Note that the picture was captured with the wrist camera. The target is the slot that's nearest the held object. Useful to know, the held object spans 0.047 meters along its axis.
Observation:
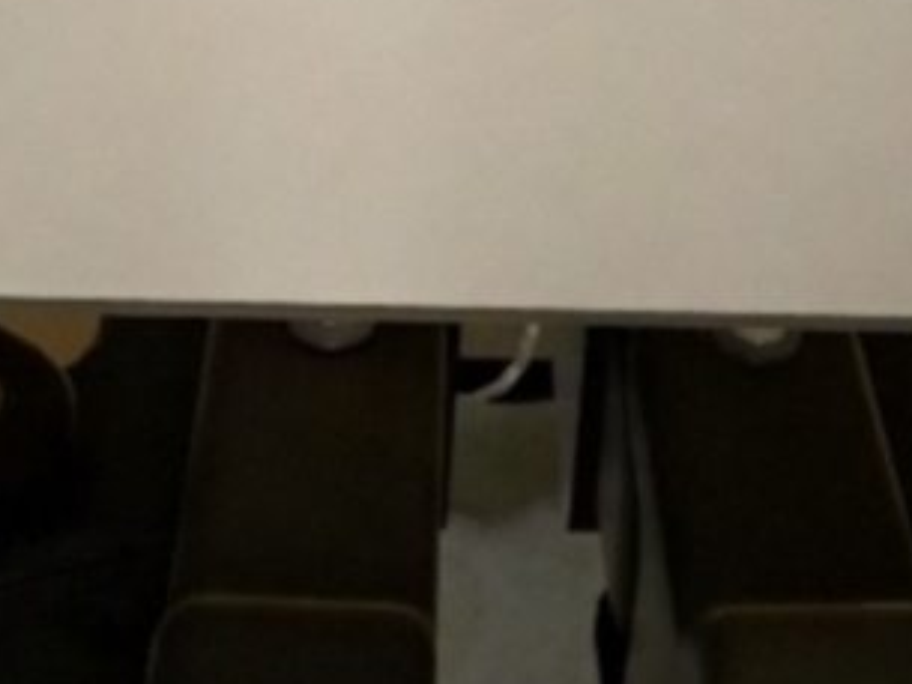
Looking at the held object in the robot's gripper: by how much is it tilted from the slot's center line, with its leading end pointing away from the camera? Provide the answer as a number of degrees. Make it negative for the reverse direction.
-8
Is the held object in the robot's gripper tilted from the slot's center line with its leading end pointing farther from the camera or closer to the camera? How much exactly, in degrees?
closer, 8°
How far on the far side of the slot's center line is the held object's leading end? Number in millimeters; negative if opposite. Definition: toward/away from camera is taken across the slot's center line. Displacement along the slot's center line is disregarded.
-4
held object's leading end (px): [470, 406]
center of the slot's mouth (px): [471, 379]
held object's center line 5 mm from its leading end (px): [475, 342]
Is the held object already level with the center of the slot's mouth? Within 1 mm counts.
yes
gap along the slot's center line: 1 mm
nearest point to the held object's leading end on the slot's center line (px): [471, 373]
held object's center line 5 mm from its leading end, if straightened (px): [475, 347]
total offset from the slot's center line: 4 mm
